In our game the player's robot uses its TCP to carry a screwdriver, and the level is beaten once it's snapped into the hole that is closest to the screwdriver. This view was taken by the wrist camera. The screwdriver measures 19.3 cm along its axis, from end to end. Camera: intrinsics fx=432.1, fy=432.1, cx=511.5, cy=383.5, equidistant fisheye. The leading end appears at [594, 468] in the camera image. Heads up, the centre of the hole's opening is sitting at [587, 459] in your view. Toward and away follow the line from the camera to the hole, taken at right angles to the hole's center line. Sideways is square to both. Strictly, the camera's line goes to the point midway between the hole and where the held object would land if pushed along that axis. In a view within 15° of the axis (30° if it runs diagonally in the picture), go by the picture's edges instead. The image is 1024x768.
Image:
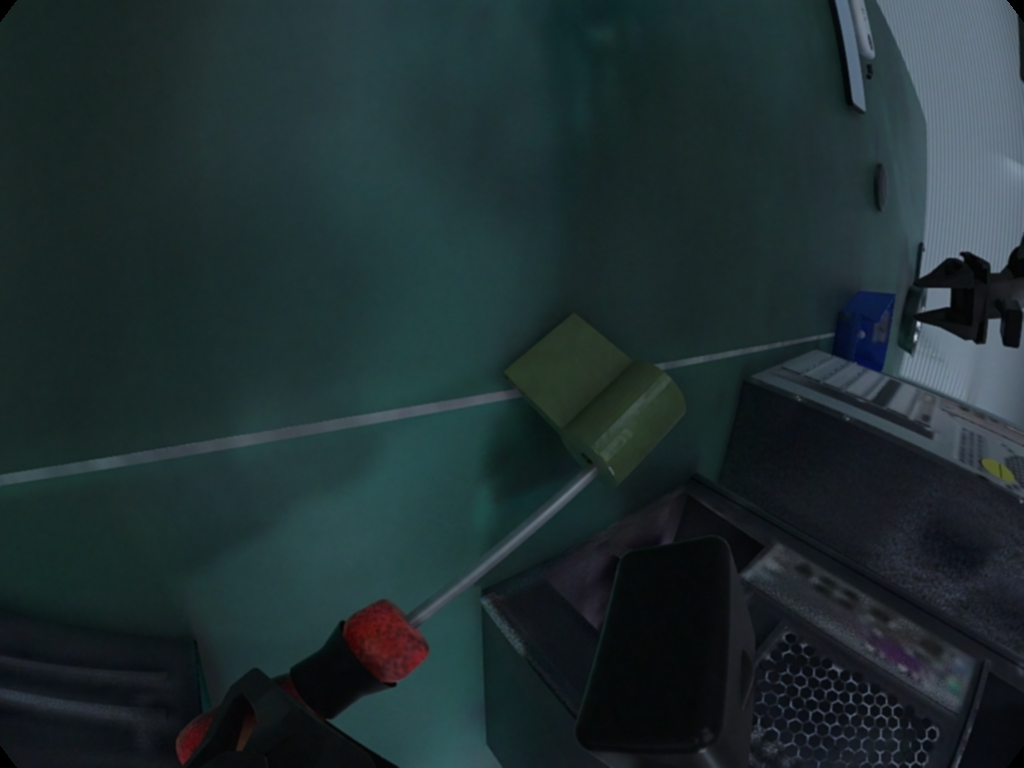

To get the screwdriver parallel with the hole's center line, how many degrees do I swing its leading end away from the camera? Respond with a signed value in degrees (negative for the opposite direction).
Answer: -11
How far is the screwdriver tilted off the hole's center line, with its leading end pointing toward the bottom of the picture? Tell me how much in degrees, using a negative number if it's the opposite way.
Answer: +1
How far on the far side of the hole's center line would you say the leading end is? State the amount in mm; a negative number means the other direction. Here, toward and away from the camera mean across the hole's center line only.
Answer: -1.6
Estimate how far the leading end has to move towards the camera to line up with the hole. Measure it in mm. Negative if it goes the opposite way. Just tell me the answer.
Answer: -1.6
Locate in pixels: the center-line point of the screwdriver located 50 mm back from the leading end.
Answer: [495, 556]
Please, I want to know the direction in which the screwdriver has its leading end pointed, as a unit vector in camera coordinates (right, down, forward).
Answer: [0.74, -0.54, 0.40]
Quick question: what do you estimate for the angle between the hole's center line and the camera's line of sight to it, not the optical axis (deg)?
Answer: 76°
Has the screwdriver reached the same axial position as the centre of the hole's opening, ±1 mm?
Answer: Yes
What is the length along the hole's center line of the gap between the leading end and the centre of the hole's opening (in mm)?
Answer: 1.0 mm
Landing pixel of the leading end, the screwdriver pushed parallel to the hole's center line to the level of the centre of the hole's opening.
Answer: [596, 466]
